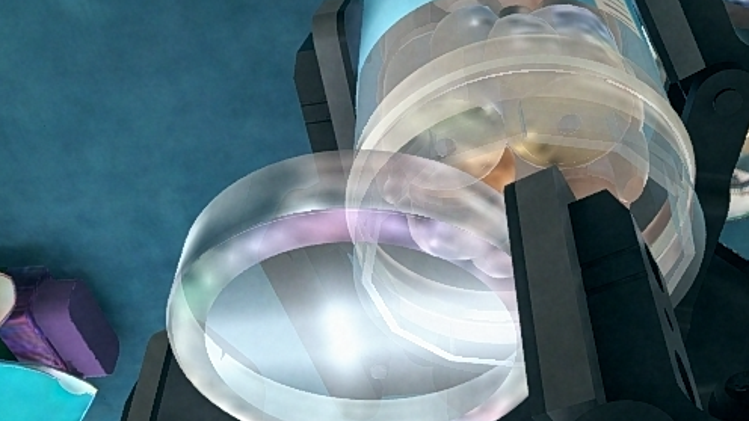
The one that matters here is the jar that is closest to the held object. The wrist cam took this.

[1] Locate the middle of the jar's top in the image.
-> [528, 268]
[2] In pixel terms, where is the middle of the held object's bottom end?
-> [364, 296]
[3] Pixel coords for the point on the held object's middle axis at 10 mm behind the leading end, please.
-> [361, 348]
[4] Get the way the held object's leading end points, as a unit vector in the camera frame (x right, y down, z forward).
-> [0.03, -0.75, 0.66]
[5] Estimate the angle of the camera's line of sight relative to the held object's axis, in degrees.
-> 48
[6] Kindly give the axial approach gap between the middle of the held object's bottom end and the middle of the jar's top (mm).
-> 2.4
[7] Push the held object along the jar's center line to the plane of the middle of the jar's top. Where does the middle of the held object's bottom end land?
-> [364, 285]
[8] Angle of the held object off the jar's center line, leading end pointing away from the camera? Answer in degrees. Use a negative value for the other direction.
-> 0
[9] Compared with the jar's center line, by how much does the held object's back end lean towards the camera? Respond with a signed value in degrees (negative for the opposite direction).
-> 0
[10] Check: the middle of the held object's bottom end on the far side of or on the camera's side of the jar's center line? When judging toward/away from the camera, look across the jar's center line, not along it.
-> far side
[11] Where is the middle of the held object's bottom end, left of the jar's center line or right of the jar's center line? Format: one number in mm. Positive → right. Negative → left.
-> -24.9
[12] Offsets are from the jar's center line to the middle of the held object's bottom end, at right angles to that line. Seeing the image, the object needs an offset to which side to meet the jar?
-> The right
